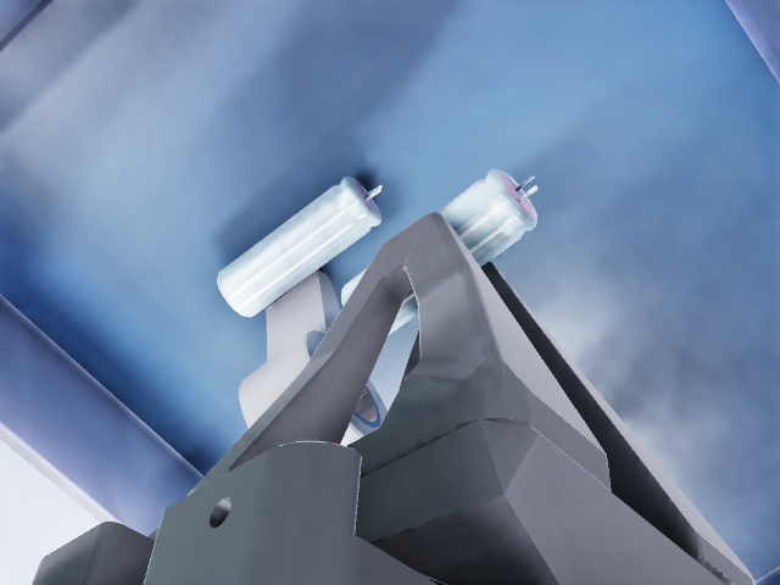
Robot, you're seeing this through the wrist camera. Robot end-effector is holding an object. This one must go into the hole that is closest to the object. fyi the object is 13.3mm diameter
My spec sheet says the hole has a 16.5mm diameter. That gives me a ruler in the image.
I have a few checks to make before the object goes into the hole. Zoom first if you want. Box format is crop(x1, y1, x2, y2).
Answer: crop(180, 50, 580, 450)
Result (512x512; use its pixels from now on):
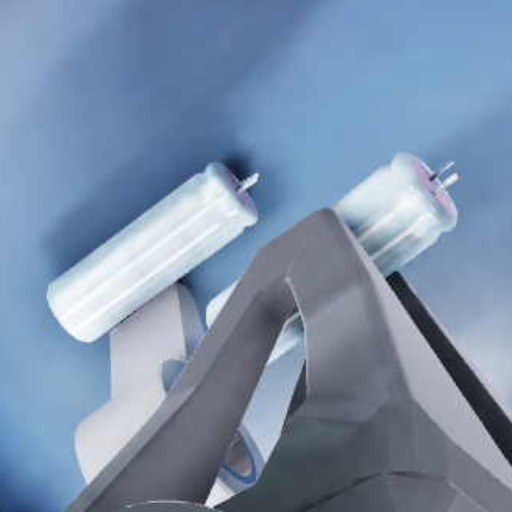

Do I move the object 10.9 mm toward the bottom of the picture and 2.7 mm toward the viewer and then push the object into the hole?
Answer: No. Swing the object's rear end 11° away from the viewer, pivoting on its leading end. Then make that move, and slide it straight in.
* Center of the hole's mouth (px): (219, 432)
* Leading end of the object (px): (232, 337)
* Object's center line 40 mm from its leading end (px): (429, 187)
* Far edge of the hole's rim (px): (230, 422)
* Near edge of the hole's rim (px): (206, 443)
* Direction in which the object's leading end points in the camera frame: [-0.73, 0.56, 0.39]

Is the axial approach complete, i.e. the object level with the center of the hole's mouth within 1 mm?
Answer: No
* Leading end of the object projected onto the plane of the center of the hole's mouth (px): (183, 374)
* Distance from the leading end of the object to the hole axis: 11.2 mm
